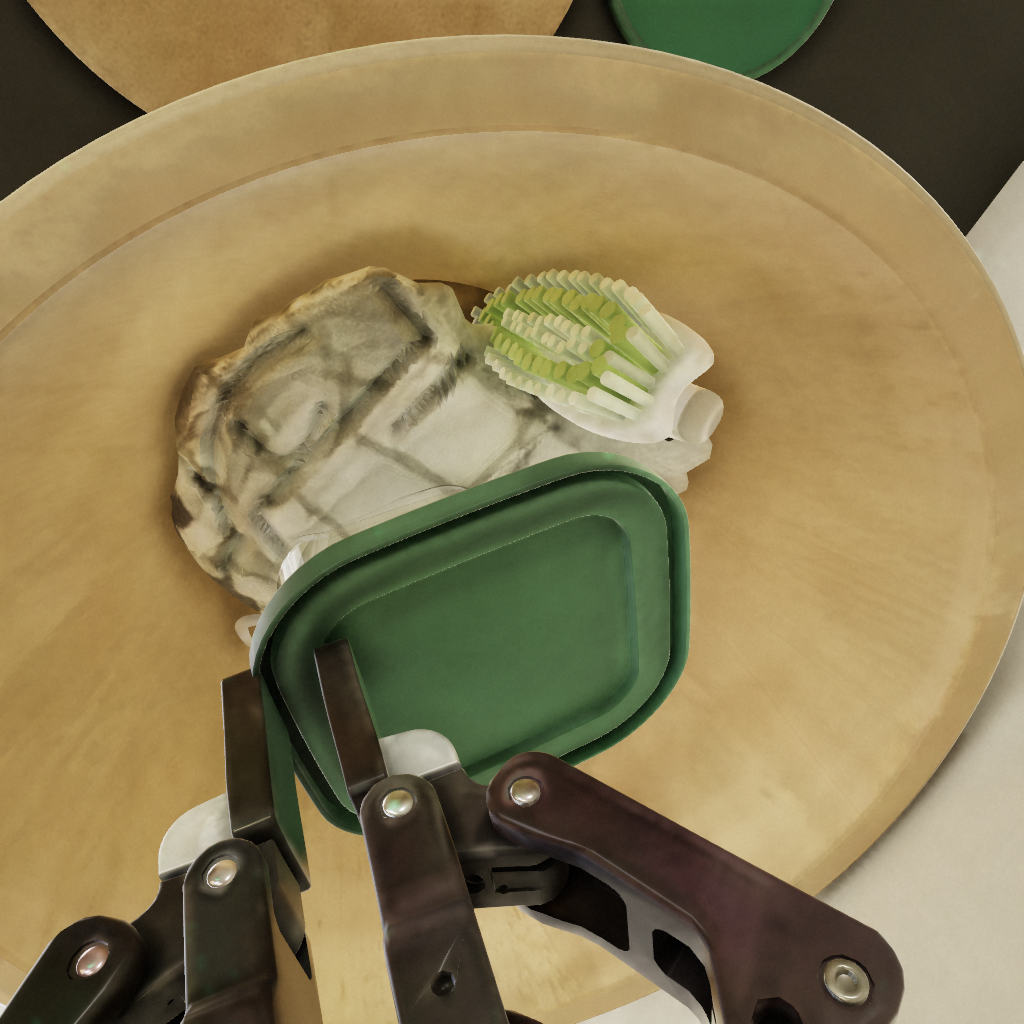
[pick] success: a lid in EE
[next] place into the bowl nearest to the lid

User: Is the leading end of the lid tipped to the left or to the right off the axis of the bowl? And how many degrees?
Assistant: Left, 8°
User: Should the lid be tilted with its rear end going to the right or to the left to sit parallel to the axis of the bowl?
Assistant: Left
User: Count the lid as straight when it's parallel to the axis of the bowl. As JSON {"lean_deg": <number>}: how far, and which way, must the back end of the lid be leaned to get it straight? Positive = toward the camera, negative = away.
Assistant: {"lean_deg": 9}
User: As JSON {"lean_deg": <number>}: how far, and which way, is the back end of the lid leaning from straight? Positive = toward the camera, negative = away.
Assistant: {"lean_deg": -9}
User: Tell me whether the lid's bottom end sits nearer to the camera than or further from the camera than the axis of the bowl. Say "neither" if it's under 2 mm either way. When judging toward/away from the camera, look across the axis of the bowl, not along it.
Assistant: Nearer
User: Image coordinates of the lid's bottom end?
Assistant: [490, 653]
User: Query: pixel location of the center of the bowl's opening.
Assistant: [509, 713]
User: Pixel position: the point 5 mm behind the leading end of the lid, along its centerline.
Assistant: [499, 669]
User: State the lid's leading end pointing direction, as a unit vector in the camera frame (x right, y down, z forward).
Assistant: [-0.39, -0.57, 0.72]
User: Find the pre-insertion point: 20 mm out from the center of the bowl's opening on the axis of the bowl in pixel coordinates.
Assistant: [528, 772]
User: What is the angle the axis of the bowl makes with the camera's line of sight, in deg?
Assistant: 46°
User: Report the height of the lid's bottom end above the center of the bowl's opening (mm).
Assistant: 13 mm
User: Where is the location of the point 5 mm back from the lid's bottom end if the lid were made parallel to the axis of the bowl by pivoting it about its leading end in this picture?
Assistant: [495, 668]
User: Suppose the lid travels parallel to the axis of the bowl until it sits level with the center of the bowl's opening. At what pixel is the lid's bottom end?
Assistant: [479, 617]
